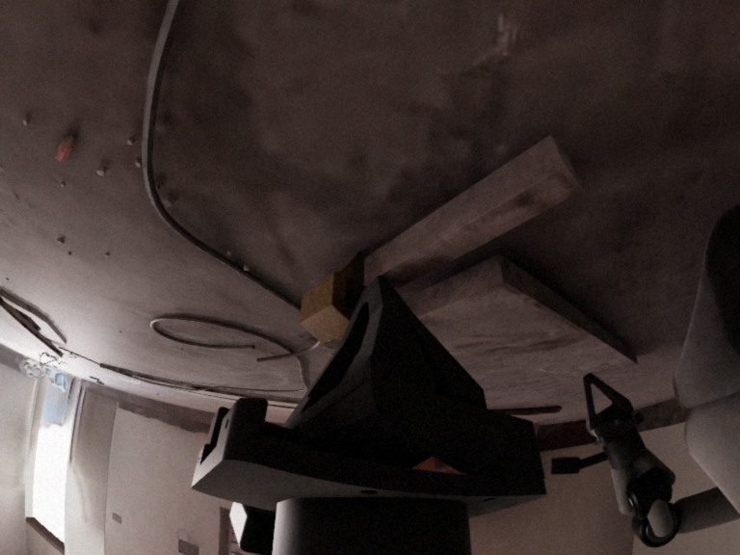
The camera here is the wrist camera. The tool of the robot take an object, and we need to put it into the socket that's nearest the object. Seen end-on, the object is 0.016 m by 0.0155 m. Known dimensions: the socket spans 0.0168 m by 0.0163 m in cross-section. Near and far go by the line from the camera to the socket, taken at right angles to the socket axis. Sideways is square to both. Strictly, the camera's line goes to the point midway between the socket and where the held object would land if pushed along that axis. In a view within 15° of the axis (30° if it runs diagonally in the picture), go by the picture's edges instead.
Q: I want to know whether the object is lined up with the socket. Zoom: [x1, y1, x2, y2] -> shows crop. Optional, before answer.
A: [310, 200, 470, 360]
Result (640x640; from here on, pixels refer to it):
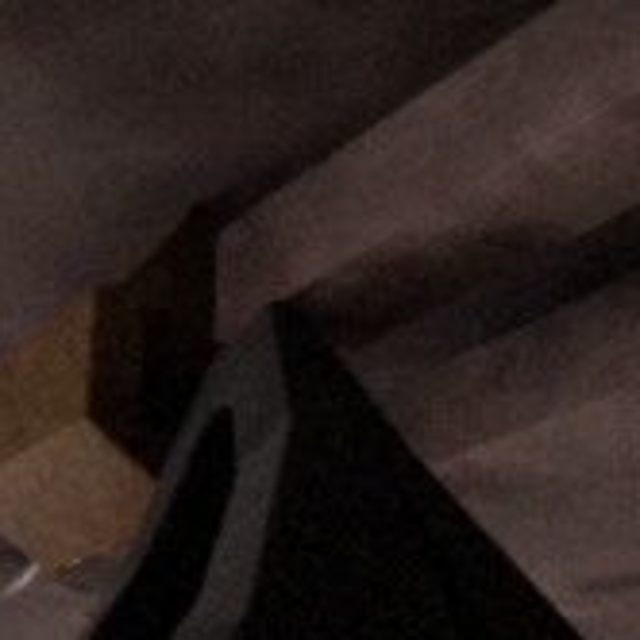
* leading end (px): (265, 303)
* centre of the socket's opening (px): (193, 382)
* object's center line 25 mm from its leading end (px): (398, 224)
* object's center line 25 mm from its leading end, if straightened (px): (397, 225)
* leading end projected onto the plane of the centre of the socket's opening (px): (206, 338)
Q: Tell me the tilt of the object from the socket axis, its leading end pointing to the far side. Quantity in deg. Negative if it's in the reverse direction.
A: 0
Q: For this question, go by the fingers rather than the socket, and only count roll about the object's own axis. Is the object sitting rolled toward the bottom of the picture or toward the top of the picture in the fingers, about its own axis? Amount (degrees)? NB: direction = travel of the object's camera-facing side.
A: down, 11 deg
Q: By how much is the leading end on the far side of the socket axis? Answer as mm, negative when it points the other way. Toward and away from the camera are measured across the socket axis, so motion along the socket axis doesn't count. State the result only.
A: 5.8
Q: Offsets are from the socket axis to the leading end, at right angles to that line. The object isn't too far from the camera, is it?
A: Yes, it is.
